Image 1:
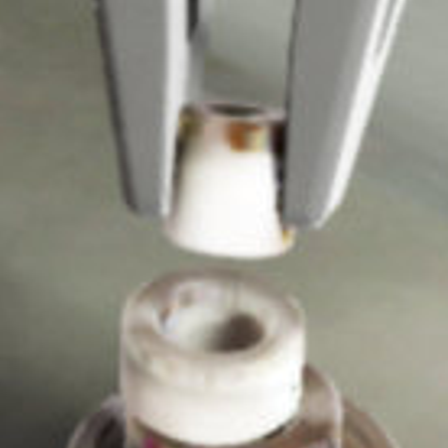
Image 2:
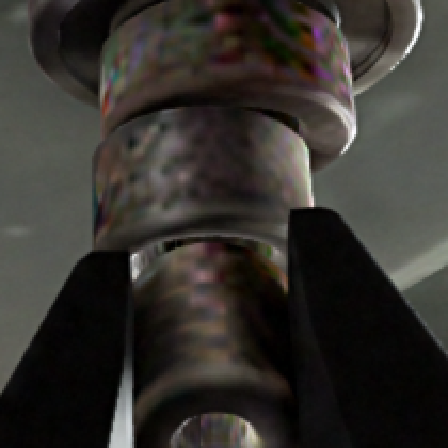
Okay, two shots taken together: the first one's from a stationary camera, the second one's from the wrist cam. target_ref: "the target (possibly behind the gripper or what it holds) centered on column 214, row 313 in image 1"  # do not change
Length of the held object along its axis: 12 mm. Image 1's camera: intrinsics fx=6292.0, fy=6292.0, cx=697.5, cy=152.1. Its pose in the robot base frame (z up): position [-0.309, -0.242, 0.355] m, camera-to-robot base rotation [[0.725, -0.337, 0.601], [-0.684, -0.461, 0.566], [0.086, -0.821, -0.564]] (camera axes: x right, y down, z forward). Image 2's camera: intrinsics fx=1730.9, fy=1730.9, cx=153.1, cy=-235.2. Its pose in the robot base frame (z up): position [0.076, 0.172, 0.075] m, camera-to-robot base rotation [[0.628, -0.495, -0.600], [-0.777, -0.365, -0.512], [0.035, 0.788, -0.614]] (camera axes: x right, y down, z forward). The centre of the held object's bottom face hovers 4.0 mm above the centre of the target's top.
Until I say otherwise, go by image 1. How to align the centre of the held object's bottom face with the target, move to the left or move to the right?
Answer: left
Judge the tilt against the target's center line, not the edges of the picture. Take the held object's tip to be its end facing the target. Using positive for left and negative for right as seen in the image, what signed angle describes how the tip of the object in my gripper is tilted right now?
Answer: 3°
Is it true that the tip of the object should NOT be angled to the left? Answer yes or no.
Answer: yes
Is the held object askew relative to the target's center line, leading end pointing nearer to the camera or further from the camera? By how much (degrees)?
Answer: 25° nearer
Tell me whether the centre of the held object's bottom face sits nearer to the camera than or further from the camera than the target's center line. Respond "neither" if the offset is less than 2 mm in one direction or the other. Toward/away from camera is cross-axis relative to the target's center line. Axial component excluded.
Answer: further
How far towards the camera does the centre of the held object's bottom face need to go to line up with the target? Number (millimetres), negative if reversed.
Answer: 4.7
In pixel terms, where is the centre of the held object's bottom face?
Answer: (226, 245)
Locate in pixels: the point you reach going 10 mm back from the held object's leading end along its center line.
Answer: (238, 134)
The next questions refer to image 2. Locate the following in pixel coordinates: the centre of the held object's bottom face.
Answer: (210, 298)
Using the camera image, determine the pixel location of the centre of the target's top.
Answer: (205, 267)
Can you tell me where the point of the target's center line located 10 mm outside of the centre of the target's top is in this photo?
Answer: (213, 411)
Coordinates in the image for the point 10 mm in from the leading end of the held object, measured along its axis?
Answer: (216, 416)
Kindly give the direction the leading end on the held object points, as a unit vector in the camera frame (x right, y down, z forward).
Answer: [-0.01, -0.45, 0.89]
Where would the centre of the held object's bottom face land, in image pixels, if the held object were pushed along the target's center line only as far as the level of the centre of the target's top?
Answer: (207, 241)
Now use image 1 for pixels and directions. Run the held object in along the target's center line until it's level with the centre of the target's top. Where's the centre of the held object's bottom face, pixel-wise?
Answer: (224, 283)
